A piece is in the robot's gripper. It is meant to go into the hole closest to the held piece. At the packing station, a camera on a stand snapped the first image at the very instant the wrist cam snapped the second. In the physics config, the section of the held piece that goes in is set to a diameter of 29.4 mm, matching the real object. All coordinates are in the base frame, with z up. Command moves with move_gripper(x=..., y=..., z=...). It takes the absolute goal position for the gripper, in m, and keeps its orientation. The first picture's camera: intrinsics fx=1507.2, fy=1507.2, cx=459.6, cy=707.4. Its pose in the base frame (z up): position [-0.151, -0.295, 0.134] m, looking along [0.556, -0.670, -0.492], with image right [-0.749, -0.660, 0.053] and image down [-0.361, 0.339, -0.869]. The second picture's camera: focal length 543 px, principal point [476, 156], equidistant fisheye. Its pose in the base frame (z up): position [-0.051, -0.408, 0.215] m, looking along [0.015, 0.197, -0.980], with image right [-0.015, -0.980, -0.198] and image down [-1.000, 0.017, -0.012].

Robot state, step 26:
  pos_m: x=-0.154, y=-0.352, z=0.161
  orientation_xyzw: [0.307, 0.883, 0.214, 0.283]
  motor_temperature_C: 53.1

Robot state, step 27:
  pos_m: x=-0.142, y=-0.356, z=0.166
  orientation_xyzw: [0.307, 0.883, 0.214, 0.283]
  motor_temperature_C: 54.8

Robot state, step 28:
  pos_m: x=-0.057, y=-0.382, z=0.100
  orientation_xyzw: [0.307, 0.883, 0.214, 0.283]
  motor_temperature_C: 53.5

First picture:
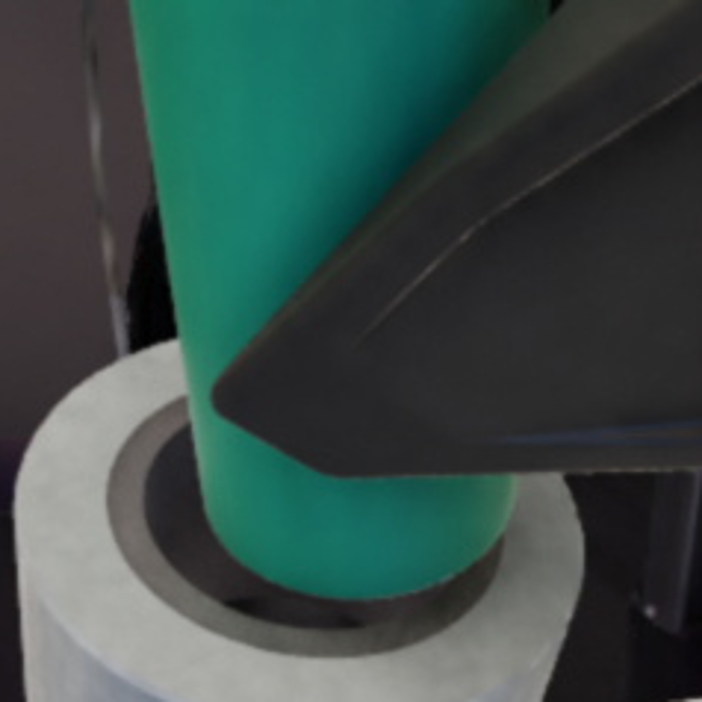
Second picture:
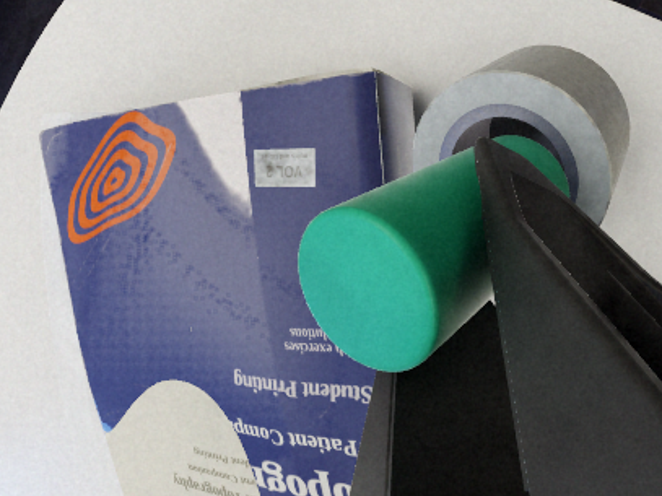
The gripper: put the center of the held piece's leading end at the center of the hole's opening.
move_gripper(x=-0.053, y=-0.379, z=0.098)
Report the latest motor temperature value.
53.5 C
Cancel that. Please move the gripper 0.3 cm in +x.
move_gripper(x=-0.054, y=-0.382, z=0.100)
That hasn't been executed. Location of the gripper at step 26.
x=-0.154, y=-0.352, z=0.161
